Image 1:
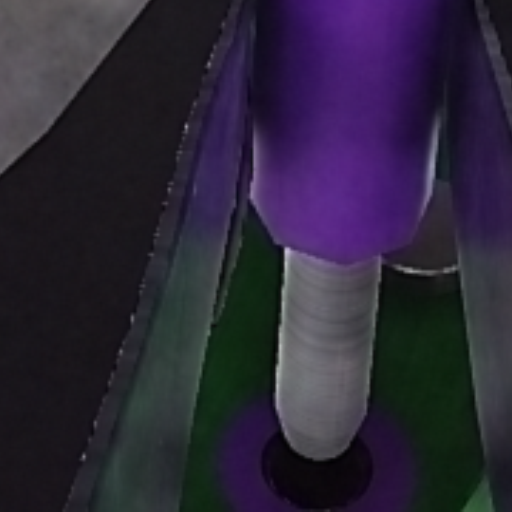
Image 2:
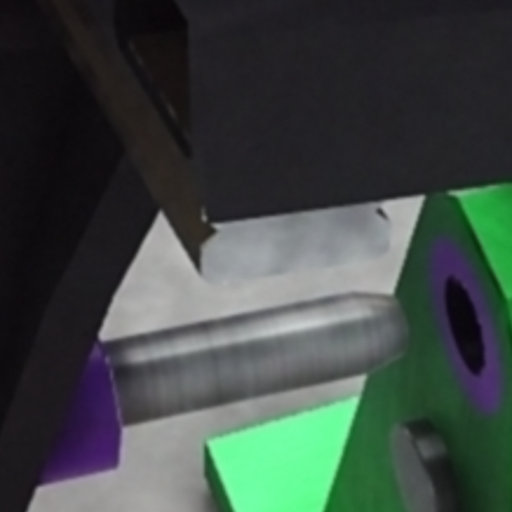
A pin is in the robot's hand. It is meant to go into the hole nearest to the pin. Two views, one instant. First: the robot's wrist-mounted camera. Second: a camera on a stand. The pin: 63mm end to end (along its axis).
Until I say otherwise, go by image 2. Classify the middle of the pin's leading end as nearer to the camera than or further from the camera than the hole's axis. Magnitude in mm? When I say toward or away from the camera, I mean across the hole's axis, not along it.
nearer, 2.0 mm

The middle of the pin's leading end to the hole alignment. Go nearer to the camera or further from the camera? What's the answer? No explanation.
further

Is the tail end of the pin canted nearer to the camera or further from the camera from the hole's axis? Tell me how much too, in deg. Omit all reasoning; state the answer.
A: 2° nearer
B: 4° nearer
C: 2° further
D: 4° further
B

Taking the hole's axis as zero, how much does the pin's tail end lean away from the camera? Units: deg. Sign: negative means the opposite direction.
-4

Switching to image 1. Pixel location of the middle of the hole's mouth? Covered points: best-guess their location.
(317, 465)

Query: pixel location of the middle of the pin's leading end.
(318, 432)

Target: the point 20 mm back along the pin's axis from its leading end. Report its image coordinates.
(332, 272)

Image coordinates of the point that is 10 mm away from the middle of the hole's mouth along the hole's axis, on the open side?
(323, 381)

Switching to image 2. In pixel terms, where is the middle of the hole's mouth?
(466, 325)

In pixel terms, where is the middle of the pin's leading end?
(398, 324)

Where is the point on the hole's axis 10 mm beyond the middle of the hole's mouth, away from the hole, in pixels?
(369, 355)

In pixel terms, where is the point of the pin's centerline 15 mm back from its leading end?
(247, 356)

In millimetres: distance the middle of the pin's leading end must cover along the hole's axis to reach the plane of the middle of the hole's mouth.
6.9 mm

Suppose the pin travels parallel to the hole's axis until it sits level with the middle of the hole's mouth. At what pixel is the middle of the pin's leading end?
(465, 304)

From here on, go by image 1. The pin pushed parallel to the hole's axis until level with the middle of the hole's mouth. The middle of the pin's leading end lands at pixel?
(314, 491)

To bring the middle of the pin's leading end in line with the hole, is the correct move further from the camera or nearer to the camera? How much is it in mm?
further, 2.8 mm

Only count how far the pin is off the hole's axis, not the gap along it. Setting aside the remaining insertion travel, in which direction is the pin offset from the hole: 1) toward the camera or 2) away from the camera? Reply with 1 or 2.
1
